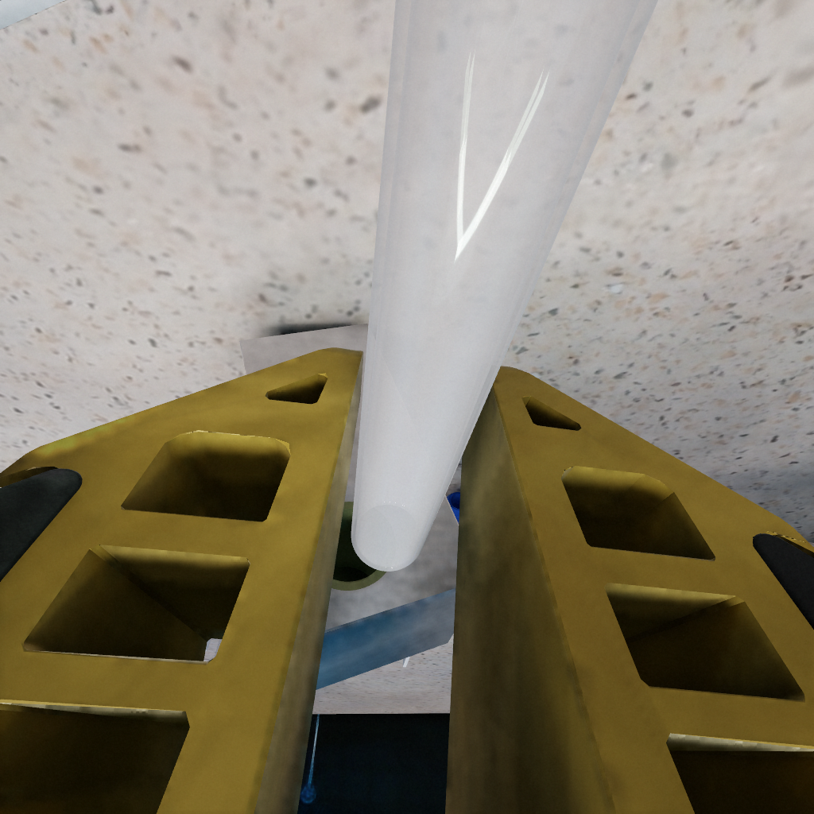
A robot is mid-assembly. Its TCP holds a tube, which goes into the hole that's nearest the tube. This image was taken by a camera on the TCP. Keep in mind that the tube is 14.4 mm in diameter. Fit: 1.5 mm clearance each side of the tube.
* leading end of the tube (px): (387, 535)
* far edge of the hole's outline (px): (354, 509)
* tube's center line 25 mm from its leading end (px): (402, 477)
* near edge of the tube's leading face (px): (383, 571)
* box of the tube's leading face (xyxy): [351, 501, 423, 572]
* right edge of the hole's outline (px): (387, 547)
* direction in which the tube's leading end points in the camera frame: [-0.12, 0.57, 0.81]
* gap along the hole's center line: 14 mm
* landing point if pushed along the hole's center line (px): (381, 565)
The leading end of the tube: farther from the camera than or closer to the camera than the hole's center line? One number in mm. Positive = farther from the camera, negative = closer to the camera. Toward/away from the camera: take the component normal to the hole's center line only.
-4
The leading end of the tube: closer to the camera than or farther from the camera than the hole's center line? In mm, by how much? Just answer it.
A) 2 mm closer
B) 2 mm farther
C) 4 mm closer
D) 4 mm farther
C
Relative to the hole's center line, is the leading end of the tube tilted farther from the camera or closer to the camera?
farther
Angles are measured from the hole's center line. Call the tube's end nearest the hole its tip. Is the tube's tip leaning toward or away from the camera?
It's leaning away from the camera.
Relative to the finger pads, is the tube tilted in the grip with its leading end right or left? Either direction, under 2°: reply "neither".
neither
